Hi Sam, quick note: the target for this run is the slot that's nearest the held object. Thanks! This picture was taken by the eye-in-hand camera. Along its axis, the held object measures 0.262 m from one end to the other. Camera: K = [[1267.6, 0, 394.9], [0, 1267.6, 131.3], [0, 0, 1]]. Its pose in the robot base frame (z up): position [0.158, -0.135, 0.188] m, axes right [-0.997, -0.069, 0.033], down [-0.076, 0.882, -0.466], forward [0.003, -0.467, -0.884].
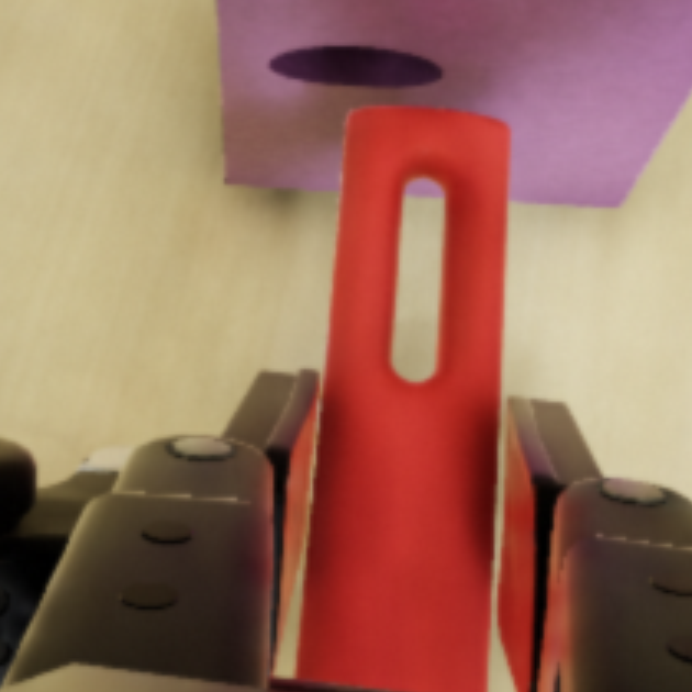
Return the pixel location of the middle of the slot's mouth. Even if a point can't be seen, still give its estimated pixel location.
(356, 66)
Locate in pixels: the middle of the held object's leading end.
(430, 112)
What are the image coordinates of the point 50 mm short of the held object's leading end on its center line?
(399, 505)
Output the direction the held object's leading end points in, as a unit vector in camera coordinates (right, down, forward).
[0.08, -0.90, 0.43]
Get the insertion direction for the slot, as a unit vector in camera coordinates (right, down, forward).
[0.02, -0.88, 0.47]
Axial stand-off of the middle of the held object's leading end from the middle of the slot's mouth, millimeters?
6.6 mm
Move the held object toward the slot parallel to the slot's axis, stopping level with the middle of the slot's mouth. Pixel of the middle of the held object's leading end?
(431, 68)
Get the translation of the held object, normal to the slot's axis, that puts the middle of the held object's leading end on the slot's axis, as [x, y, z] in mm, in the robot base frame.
[10.0, 0.5, -0.2]
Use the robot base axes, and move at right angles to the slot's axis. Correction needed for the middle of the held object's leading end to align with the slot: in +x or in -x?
+x
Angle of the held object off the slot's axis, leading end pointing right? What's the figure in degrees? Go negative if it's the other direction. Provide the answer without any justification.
3.6
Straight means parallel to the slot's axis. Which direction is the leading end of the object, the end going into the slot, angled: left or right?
right
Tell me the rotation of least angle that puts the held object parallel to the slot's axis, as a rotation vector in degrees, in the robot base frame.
[2, 0, 4]
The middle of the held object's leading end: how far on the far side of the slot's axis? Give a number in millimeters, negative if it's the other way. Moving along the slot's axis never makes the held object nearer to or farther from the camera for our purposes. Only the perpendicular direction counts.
0.0
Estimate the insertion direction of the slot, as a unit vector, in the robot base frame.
[0.05, -1.00, 0.00]
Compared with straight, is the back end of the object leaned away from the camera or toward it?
Away from the camera
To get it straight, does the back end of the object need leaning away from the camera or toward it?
Toward the camera
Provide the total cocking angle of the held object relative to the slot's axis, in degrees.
4.2°
